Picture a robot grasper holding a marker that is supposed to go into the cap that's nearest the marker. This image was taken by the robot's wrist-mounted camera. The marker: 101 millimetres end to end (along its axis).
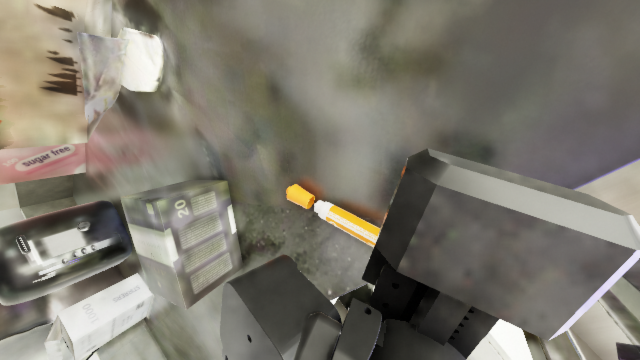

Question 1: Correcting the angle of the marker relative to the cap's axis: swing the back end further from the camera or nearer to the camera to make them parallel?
Further
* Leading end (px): [314, 204]
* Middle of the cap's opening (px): [310, 202]
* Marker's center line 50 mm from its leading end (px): [359, 228]
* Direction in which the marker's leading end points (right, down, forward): [-0.81, -0.38, 0.45]
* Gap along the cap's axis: 4.2 mm
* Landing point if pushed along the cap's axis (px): [310, 202]
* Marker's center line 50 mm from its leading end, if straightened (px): [359, 229]
